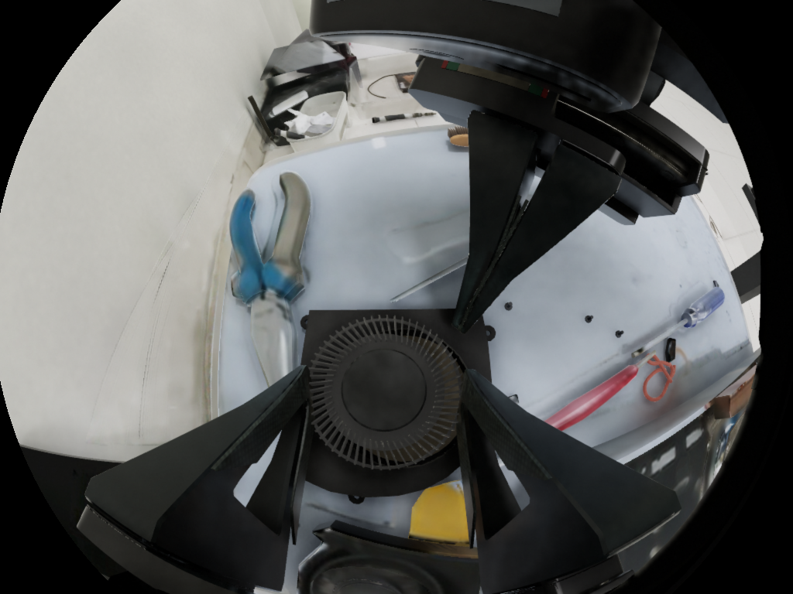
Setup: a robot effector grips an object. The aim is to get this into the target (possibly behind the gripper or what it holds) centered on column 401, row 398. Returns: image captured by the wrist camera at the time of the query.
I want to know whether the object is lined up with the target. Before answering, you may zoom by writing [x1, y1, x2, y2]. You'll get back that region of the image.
[270, 270, 530, 530]
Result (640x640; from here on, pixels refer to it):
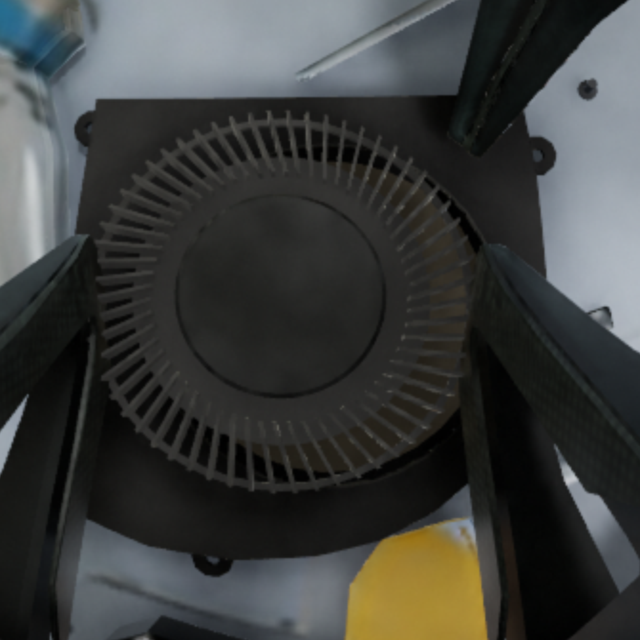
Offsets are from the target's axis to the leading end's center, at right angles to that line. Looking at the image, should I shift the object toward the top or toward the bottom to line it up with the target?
Shift it toward the bottom of the image.
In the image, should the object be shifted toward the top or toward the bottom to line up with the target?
Toward the bottom
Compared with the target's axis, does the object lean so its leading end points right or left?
Left
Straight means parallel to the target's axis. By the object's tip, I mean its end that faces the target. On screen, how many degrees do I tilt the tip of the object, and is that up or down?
7°, up
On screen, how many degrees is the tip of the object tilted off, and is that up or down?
7°, down
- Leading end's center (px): [280, 298]
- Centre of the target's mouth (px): [322, 315]
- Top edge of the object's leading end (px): [283, 121]
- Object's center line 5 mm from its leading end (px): [280, 293]
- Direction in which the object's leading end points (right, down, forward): [-0.02, 0.47, 0.88]
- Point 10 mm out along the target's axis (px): [317, 314]
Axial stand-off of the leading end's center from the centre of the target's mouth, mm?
Hard to tell from nearly end-on: about 4 to 17 mm. A look from the side would help.
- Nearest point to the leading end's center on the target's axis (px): [313, 314]
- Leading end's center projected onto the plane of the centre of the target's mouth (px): [294, 301]
